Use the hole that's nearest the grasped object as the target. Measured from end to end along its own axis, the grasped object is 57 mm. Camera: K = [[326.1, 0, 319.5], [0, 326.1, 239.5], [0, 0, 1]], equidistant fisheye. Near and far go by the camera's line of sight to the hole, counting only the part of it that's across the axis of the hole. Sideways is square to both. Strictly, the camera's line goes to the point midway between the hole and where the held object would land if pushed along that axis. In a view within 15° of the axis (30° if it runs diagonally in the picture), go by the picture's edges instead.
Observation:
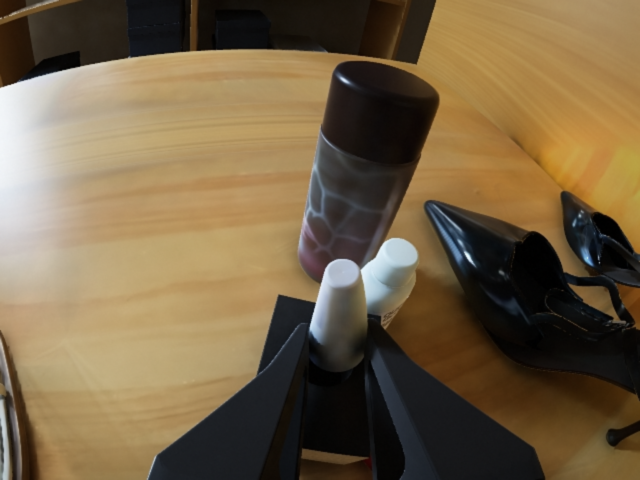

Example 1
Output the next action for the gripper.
Tilt the grasped object's top 7° right and 10° to the far side, pivoting on its lower end. Move the grasped object 2 mm left and 6 mm to the near side. Then push it straight in.

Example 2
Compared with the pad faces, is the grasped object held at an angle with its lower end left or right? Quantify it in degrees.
0°

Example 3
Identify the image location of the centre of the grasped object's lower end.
[336, 345]

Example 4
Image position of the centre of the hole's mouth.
[324, 359]

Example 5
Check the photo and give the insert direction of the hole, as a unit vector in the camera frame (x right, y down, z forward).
[-0.16, 0.67, 0.73]

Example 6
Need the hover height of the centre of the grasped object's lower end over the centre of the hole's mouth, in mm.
4

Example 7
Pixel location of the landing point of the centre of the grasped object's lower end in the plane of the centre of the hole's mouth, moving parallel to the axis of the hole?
[334, 349]
